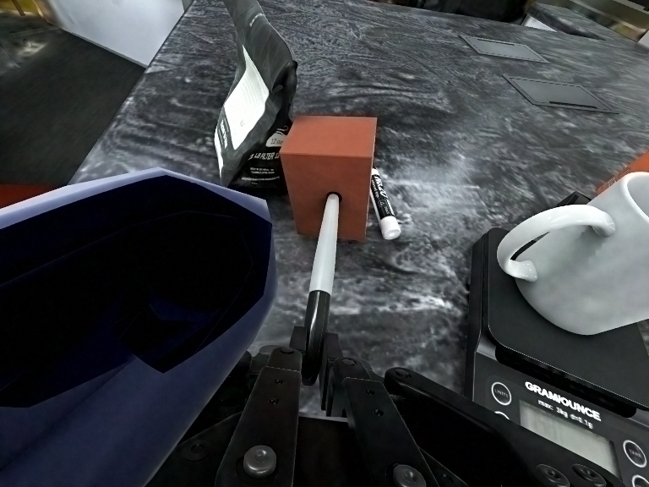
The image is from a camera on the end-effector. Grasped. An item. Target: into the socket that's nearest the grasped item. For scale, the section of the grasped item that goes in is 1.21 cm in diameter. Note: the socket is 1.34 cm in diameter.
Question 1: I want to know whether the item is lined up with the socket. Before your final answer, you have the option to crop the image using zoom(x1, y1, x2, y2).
zoom(290, 160, 390, 260)
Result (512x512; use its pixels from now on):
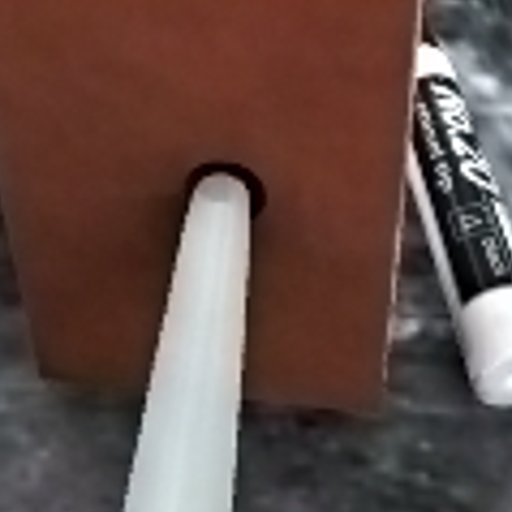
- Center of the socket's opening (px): (224, 193)
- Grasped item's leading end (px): (223, 185)
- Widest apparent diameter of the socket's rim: 83 px
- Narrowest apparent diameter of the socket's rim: 61 px
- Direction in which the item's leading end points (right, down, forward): [0.12, -0.79, 0.60]
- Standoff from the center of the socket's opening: 0.2 mm
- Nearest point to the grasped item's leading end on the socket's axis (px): (224, 194)
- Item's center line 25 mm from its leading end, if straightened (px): (196, 300)
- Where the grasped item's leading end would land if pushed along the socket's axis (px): (223, 185)
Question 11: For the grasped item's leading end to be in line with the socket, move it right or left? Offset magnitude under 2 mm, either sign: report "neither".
neither
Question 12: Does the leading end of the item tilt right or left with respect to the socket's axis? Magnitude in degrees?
4 degrees left
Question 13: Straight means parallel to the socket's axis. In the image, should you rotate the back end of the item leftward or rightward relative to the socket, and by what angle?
Leftward, 4°
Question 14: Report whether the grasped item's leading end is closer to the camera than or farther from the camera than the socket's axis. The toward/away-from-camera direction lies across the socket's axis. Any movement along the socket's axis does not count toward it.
Closer
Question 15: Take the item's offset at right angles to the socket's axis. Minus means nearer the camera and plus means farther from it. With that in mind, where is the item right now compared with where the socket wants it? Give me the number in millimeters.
-1.7 mm
